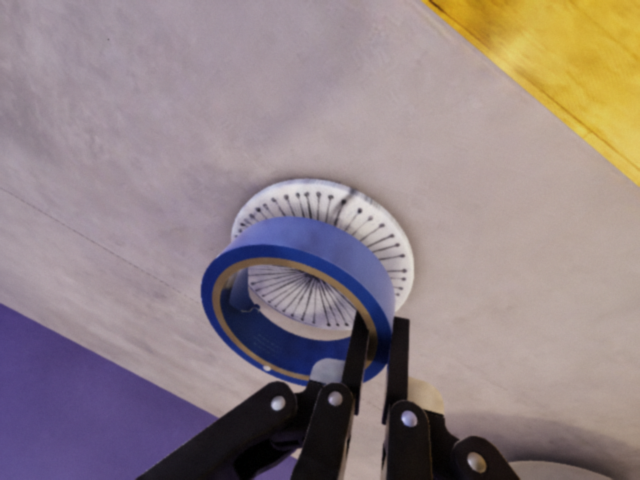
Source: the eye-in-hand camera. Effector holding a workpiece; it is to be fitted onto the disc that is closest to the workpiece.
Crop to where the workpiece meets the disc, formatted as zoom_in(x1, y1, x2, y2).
zoom_in(200, 100, 500, 400)
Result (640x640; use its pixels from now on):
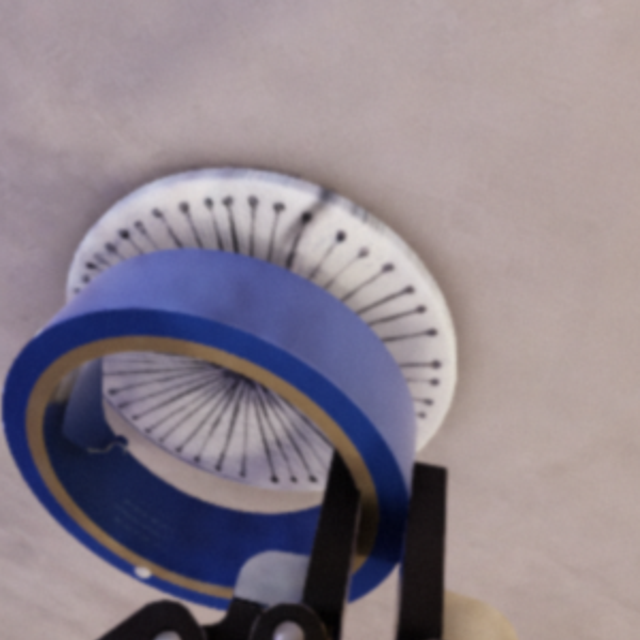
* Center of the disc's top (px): (246, 364)
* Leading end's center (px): (225, 413)
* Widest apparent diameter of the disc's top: 405 px
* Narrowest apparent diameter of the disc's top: 295 px
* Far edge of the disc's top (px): (202, 473)
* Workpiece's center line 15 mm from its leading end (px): (205, 457)
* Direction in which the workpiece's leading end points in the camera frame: [0.27, -0.52, 0.81]
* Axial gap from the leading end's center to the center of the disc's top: 11.1 mm
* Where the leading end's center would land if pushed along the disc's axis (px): (237, 384)
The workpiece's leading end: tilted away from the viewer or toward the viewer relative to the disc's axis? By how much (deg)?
3° away
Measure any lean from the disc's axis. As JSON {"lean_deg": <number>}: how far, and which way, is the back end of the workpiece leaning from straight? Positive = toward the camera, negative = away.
{"lean_deg": 3}
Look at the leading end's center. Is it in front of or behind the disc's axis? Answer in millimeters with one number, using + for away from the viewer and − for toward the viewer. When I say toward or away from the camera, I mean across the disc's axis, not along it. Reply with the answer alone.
8.4
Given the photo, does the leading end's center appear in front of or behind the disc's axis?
Behind
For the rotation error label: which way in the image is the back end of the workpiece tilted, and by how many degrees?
Left, 2°
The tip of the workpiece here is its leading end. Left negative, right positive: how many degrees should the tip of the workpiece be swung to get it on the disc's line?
-2°
